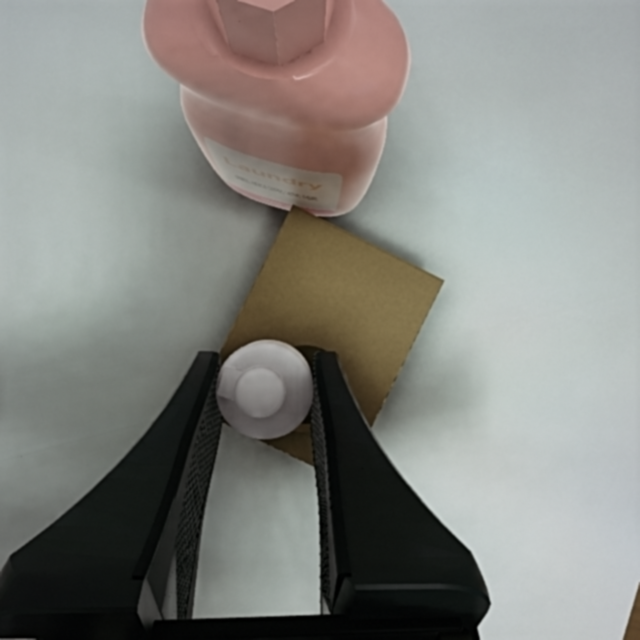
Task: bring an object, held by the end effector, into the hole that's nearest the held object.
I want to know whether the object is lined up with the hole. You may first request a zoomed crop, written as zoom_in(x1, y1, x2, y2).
zoom_in(190, 230, 490, 530)
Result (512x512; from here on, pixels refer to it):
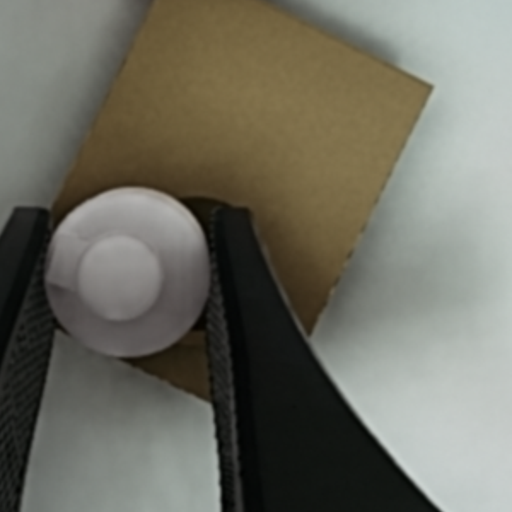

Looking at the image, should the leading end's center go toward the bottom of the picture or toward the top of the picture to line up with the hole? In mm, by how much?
down, 3.0 mm

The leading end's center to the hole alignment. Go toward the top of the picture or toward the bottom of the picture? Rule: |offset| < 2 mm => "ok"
down

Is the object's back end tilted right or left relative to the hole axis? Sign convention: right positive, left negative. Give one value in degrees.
0

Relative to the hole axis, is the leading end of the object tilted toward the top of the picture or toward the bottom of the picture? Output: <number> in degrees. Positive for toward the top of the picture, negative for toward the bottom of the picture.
-1

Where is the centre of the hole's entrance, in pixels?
(196, 270)

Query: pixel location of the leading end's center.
(133, 262)

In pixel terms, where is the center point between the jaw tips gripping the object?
(132, 245)

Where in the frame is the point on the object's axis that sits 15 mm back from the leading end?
(126, 275)

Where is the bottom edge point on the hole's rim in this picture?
(196, 345)

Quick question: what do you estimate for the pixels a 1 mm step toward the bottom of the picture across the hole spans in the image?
5.5

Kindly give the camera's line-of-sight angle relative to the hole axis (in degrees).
9°

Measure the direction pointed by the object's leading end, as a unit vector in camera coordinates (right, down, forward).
[-0.03, 0.00, 1.00]

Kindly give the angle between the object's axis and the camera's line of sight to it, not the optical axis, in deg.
9°

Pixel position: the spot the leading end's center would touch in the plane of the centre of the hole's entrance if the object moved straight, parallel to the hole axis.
(138, 254)

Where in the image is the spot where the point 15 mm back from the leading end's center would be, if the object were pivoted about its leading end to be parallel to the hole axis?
(125, 277)
